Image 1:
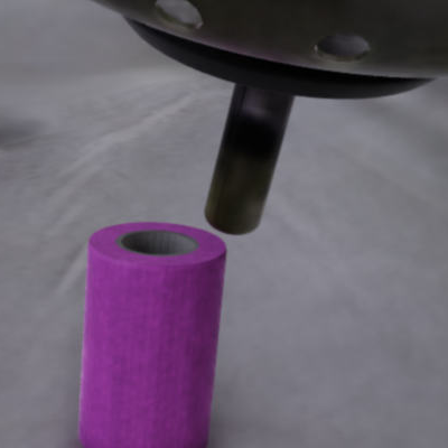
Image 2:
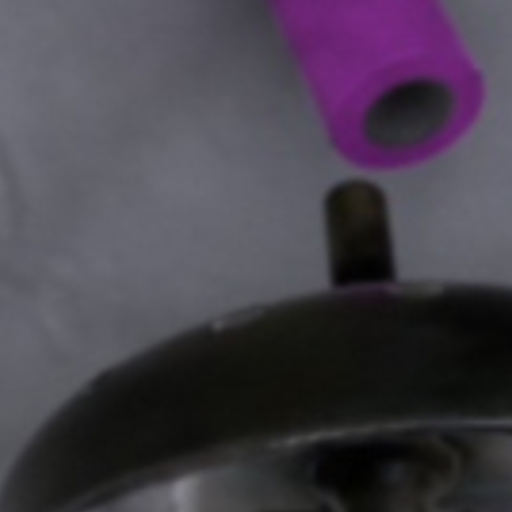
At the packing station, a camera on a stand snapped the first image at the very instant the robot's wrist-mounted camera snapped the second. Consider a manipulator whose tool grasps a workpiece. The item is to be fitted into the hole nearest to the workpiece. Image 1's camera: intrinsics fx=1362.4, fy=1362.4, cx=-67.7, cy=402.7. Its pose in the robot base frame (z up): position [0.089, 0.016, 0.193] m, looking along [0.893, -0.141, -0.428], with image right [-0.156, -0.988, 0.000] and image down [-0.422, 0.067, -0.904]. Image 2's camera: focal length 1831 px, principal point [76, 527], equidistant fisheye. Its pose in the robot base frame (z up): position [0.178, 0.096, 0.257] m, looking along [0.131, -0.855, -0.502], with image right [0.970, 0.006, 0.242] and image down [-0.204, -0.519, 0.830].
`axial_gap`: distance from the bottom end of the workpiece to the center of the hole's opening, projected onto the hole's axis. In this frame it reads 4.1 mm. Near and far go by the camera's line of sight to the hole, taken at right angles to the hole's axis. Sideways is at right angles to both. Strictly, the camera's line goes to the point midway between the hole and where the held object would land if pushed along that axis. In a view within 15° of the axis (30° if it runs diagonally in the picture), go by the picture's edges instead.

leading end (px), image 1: [230, 225]
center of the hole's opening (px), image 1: [157, 242]
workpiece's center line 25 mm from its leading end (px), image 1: [281, 25]
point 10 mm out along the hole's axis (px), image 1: [162, 164]
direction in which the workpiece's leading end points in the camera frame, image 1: [-0.09, 0.78, 0.62]
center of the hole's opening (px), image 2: [408, 112]
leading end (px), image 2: [353, 194]
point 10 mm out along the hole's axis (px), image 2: [443, 183]
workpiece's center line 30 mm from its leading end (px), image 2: [381, 443]
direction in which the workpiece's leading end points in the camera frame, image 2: [-0.01, -0.88, 0.47]
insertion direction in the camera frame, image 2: [-0.24, -0.83, 0.50]
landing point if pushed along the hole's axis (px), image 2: [340, 166]
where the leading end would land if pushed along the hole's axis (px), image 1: [227, 257]
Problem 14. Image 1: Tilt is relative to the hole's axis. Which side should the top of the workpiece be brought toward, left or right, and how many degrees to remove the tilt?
Left, 7°
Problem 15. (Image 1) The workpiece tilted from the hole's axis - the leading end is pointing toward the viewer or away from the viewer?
away
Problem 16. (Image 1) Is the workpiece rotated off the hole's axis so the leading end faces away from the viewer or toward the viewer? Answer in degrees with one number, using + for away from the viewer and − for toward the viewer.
12
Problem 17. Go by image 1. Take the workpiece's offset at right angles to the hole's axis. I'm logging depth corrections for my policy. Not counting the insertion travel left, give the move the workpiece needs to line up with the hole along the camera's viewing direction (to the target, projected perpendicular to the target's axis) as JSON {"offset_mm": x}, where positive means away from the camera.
{"offset_mm": 4}
